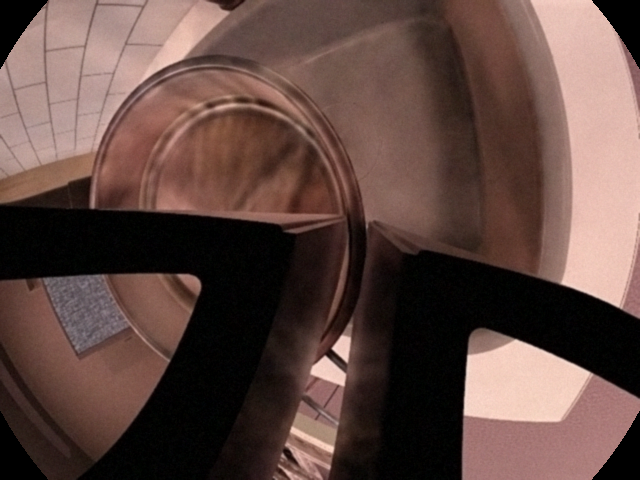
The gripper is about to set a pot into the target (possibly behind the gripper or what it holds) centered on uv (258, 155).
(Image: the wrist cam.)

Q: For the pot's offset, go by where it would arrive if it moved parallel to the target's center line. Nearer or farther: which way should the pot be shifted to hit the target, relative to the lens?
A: Farther
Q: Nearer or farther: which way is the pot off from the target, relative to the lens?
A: Nearer
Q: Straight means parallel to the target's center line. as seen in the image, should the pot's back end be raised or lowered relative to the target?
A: it should be lowered.
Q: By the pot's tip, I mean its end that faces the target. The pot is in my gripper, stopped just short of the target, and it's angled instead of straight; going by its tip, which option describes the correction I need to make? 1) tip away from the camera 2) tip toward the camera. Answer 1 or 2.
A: 2
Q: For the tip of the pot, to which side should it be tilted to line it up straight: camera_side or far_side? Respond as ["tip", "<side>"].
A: ["tip", "camera_side"]
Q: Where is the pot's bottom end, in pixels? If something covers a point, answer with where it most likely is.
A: (228, 221)
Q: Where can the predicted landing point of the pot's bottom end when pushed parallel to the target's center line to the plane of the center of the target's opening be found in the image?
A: (283, 204)
